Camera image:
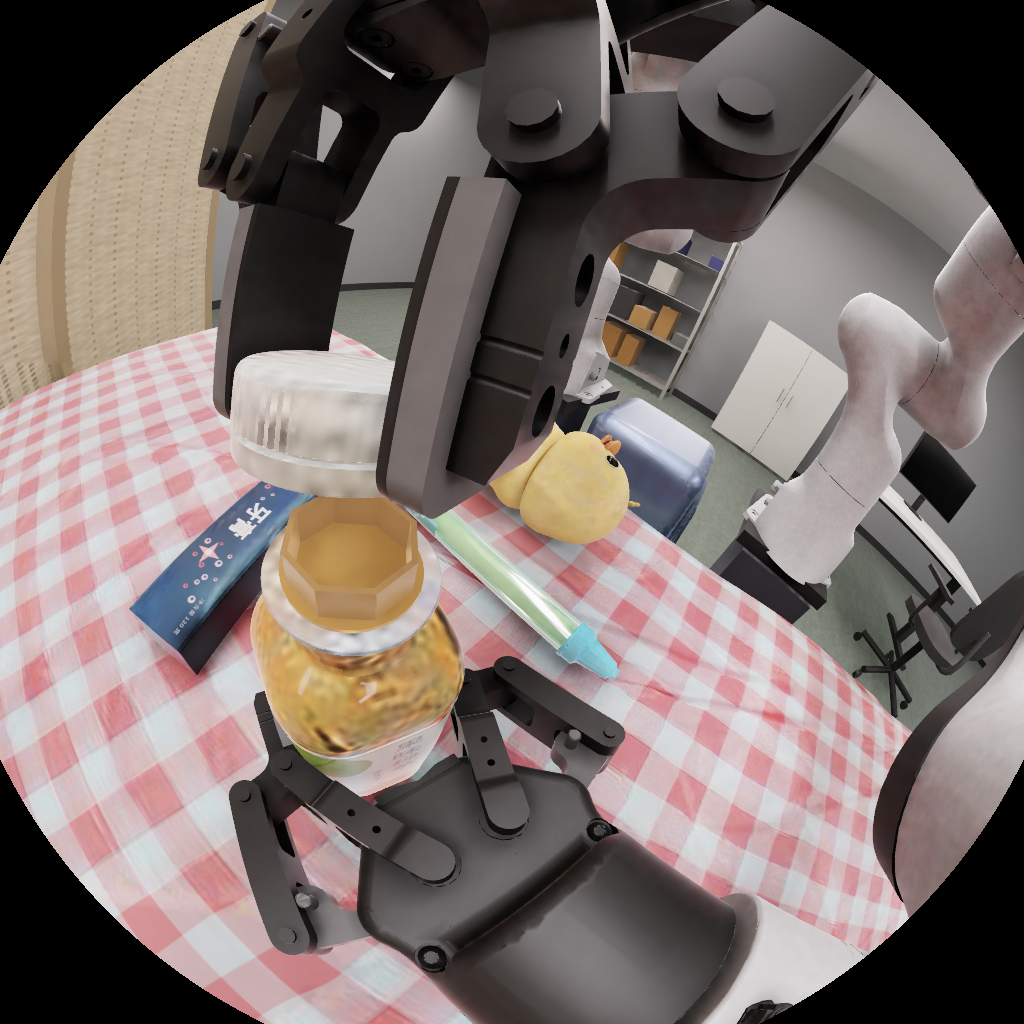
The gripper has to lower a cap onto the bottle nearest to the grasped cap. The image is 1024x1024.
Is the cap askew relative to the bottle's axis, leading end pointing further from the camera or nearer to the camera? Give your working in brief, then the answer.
If it were straight, the cap would be seen about 55° from end-on
It's seen about 70° from end-on
Its rear end leans 70 - 55 = 15° further from the camera, so its leading end points nearer to the camera
Final answer: nearer
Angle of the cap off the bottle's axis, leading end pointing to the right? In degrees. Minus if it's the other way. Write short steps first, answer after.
Leading end at [339, 448]
10 mm back along its center line: [347, 387]
If it were straight, that would be at [342, 392]
The difference has a component of 4.2 px to the right
At about 6.48 px/mm, that's 4.2 / 6.48 = 0.6 mm
Its rear end leans asin(0.6 / 10) = 3° that way, so its leading end points to the left
Final answer: -3
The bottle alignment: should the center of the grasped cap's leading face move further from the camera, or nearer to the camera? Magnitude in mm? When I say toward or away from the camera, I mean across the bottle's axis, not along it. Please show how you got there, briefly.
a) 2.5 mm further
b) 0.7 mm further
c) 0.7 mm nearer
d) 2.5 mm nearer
Leading end at [339, 448], bottle at [350, 535]
Gap along the axis ≈ 23.2 mm
Pushed straight on, it lands at [339, 544]
Its miss has a component of 9.1 px nearer to the camera
Scale that way ≈ 3.67 px/mm
Offset = 9.1 / 3.67 = 2.5 mm
Final answer: a
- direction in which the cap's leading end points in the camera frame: [-0.26, 0.87, 0.41]
